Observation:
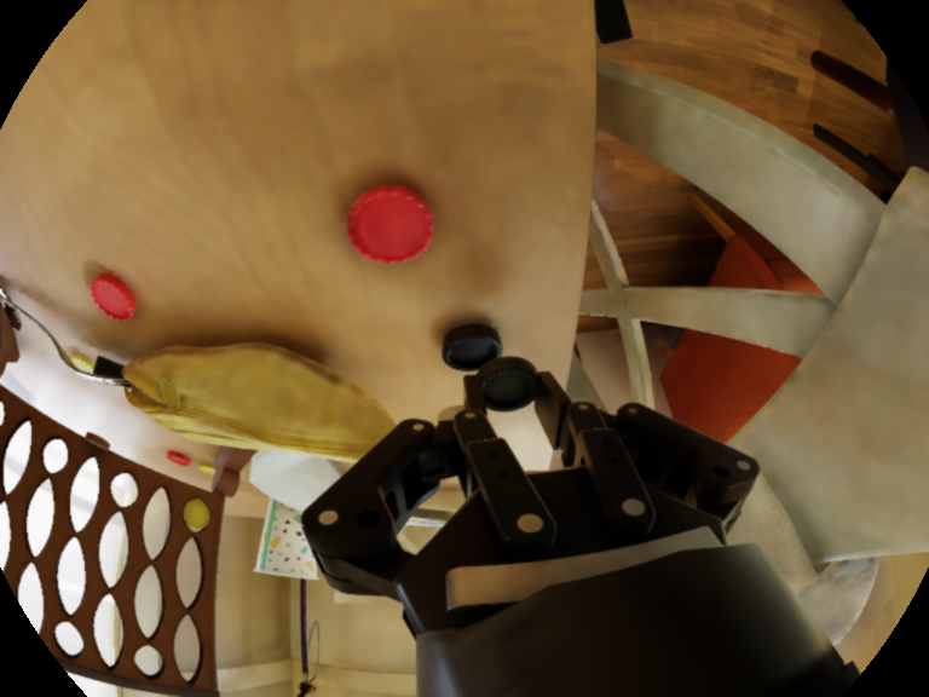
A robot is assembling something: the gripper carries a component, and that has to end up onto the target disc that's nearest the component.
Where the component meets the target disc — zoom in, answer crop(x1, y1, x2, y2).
crop(380, 290, 590, 500)
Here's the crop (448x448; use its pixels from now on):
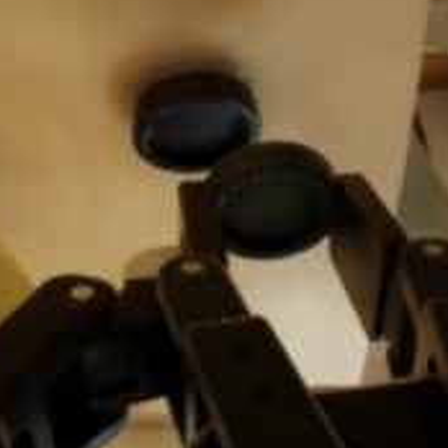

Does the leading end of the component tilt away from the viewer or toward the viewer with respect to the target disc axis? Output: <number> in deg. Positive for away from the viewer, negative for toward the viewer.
13

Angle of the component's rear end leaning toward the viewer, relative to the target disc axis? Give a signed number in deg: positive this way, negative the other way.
13

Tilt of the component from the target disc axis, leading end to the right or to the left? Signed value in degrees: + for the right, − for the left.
1

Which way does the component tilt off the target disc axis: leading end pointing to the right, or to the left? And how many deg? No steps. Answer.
right, 1 deg

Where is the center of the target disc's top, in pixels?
(197, 137)

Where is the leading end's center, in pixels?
(269, 192)

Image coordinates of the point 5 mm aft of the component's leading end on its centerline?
(272, 207)

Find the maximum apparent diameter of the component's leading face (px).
137 px

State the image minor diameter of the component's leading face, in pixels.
97 px

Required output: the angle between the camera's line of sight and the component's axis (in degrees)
45 deg

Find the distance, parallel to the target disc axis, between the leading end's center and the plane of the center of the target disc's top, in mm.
17.2 mm

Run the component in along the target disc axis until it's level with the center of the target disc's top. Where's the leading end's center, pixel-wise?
(258, 132)
